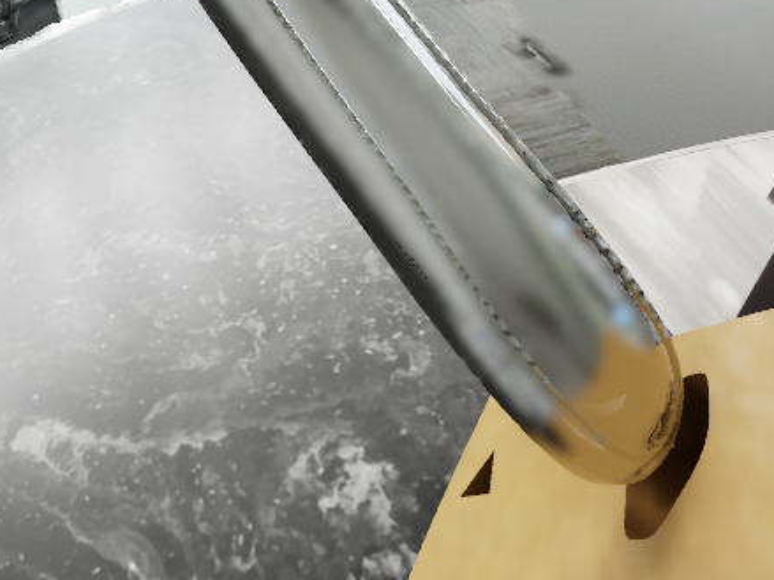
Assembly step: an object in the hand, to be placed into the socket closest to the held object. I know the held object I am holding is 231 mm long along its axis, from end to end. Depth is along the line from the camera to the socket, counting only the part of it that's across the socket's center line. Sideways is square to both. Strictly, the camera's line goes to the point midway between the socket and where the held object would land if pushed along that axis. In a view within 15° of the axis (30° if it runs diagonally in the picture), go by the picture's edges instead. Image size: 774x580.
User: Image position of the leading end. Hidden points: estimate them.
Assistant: (662, 447)
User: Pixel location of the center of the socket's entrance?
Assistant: (666, 451)
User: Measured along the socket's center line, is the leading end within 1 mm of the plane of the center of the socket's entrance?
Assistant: yes
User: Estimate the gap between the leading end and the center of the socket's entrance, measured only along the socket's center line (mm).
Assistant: 0.8 mm
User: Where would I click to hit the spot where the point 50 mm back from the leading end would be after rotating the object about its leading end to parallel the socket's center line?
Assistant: (300, 154)
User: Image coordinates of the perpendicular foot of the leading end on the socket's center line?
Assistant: (662, 448)
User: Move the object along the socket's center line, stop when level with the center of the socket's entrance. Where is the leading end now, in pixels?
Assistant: (666, 450)
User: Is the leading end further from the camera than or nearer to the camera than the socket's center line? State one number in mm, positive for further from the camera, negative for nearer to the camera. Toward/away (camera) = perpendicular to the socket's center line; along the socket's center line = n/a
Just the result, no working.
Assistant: 0.1
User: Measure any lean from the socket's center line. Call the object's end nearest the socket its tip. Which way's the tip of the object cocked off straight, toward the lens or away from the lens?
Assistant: Away
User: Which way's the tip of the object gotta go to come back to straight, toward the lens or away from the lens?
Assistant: Toward
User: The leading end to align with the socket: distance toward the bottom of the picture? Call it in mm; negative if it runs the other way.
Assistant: 0.1
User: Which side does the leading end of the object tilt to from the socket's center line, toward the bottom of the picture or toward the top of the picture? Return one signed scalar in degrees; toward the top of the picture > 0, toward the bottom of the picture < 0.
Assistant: -9
